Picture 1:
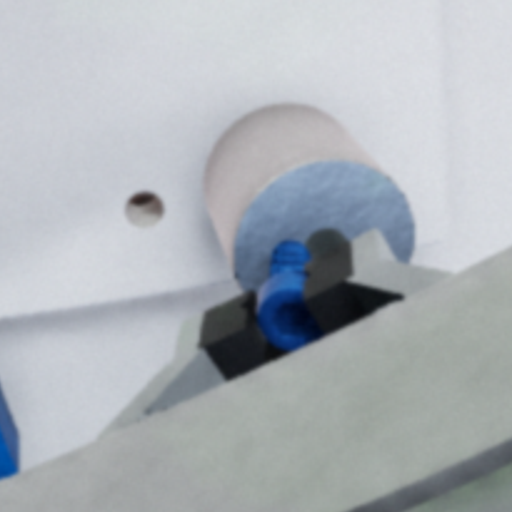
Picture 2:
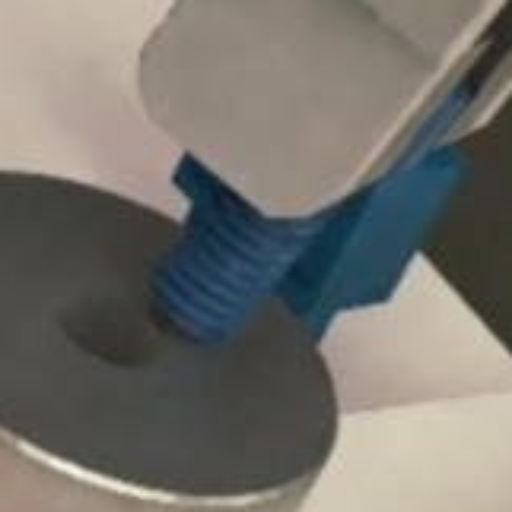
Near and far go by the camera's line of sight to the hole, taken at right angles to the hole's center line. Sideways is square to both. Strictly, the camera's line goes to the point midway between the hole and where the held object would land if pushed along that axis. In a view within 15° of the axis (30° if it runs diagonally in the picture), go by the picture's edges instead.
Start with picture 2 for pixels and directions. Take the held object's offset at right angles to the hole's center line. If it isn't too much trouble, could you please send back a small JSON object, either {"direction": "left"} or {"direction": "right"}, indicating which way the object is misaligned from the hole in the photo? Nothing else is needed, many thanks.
{"direction": "right"}

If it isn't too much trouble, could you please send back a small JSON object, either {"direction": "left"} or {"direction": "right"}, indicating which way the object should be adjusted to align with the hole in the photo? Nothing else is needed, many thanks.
{"direction": "left"}

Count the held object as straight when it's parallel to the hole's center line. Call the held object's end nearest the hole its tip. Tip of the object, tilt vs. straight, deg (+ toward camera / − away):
8°

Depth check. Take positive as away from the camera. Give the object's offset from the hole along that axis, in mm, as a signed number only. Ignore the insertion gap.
+6

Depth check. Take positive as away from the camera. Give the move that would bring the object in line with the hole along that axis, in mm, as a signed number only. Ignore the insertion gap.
-6

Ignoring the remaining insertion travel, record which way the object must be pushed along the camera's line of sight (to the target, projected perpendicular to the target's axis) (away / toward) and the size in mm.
Toward, 6 mm

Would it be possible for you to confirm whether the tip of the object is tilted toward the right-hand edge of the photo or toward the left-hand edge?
It is tilted toward the left-hand edge.

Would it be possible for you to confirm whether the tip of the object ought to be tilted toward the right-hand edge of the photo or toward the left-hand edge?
It ought to be tilted toward the right-hand edge.
